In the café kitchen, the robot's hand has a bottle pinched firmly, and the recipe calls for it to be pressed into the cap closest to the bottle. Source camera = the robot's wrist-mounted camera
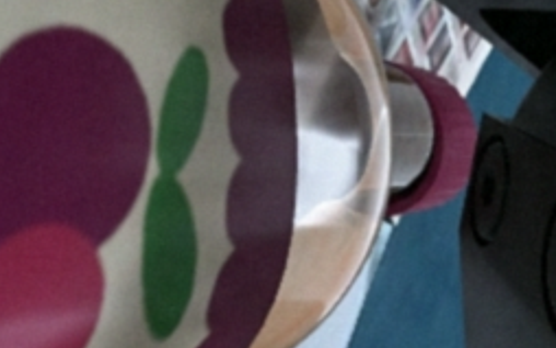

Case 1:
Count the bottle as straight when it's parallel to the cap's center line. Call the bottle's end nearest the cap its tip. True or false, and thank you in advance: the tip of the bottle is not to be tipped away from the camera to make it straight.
True
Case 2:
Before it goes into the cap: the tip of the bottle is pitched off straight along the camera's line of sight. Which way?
Away from the lens
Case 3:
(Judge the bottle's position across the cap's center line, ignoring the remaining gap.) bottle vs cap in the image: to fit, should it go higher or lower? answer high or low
low
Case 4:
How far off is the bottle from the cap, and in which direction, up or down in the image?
1.7 mm up
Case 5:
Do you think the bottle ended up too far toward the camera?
Yes
